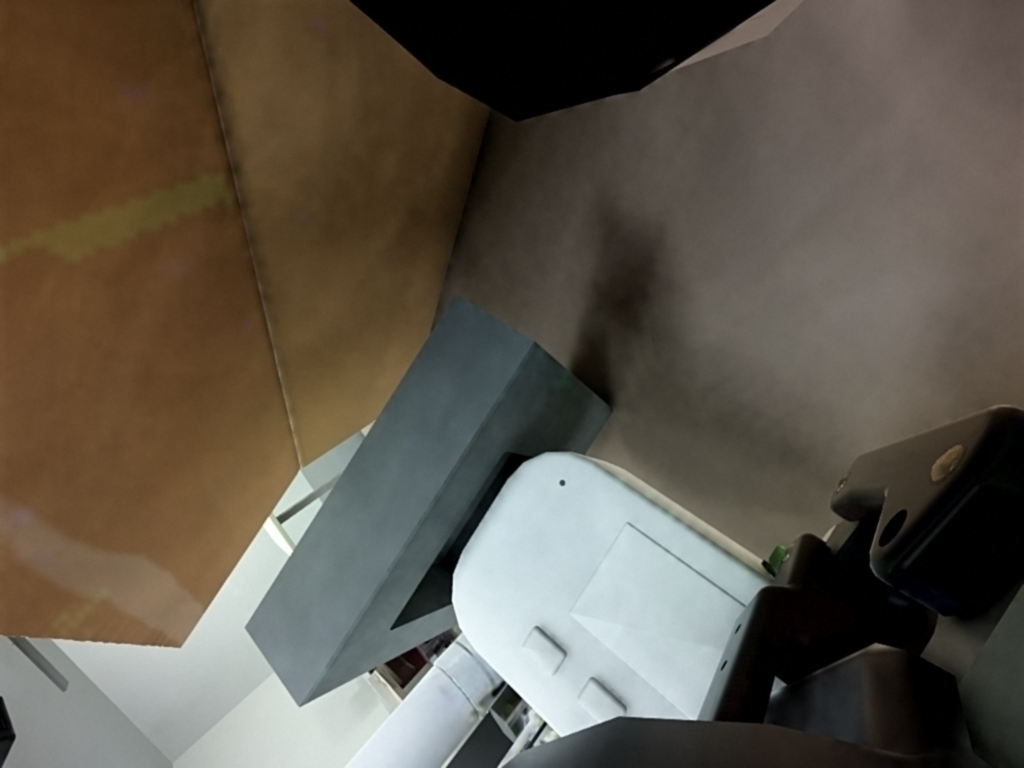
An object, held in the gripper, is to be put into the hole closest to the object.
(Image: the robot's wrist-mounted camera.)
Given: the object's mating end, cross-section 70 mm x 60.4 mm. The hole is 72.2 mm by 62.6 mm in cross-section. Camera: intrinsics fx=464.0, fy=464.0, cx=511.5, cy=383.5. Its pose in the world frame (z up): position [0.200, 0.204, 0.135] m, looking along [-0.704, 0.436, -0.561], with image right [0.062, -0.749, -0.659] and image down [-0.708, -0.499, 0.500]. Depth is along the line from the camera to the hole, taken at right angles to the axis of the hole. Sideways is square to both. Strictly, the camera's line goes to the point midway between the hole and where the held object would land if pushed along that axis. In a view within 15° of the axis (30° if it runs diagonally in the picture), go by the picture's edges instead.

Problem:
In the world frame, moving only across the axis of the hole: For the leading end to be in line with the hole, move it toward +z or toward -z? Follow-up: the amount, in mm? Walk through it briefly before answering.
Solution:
Move toward the bottom of the picture ≈ 14.0 mm, along [-0.40, 0.00, 0.92]
Move further from the camera ≈ 4.2 mm, along [-0.92, 0.00, -0.40]
z: 14.0 × 0.92 + 4.2 × -0.4 = 11.2 mm
Answer: +z, 11.2 mm
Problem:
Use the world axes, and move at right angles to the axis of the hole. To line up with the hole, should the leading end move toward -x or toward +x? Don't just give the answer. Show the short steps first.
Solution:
Move toward the bottom of the picture ≈ 14.0 mm, along [-0.40, 0.00, 0.92]
Move further from the camera ≈ 4.2 mm, along [-0.92, 0.00, -0.40]
x: 14.0 × -0.4 + 4.2 × -0.92 = -9.5 mm
Answer: -x
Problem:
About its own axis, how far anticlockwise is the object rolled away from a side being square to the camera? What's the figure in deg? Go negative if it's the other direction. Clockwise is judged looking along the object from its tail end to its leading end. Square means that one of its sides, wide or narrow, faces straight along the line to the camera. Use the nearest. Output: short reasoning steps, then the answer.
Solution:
Across its leading end, its midline runs from (487, 558) to (546, 464)
Square to the camera, that would run from (482, 558) to (550, 466)
So it's rolled about 15° anticlockwise
Answer: 15
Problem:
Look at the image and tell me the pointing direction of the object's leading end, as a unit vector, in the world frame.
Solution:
[-0.01, 1.00, 0.01]
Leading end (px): (516, 511)
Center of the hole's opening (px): (486, 534)
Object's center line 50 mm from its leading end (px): (629, 600)
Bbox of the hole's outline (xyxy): [387, 451, 559, 631]
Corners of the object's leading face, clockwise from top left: (517, 460), (567, 468), (516, 549), (448, 570)
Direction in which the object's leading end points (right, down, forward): [-0.76, -0.49, 0.43]
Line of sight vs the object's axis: 74°
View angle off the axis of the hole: 73°
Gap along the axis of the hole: 5.2 mm
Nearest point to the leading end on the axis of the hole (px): (496, 543)
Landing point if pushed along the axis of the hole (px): (506, 503)
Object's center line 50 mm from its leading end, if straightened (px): (628, 602)
